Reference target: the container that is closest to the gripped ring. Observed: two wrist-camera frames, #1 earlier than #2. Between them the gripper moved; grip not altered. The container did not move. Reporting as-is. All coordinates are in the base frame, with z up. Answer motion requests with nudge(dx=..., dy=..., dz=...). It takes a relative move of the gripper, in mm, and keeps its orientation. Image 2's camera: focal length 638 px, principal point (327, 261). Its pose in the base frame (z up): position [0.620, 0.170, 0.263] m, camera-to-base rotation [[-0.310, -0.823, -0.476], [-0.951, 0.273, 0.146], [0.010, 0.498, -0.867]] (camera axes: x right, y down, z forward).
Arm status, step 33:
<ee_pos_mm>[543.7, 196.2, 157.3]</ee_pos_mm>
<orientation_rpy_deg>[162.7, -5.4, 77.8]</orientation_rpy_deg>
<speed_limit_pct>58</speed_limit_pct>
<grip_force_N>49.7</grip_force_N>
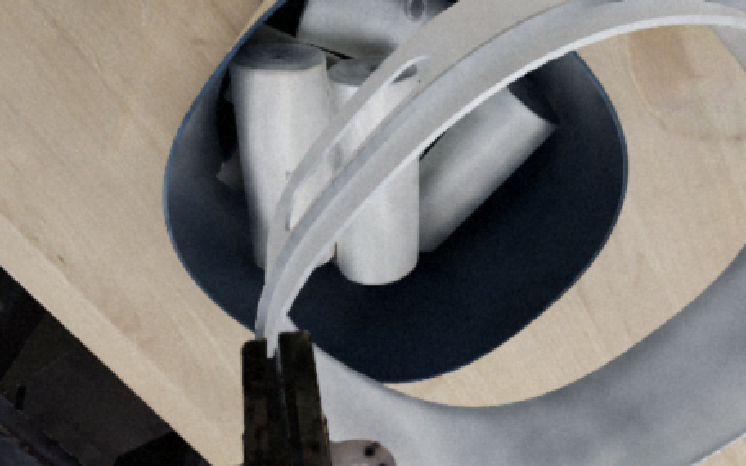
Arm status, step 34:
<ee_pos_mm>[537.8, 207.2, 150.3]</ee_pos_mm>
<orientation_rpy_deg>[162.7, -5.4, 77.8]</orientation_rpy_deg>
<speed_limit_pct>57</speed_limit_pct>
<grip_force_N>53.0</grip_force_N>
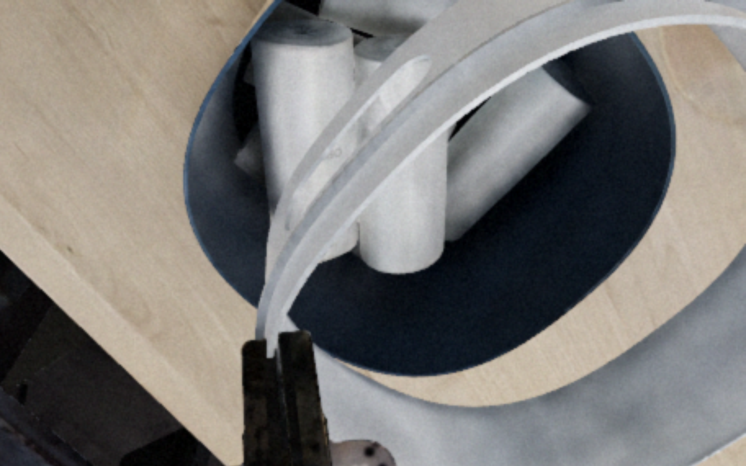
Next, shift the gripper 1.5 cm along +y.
nudge(dx=0.0, dy=15.0, dz=0.0)
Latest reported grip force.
53.0 N
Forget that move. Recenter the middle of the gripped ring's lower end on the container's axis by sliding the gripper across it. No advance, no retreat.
nudge(dx=11.5, dy=20.1, dz=0.0)
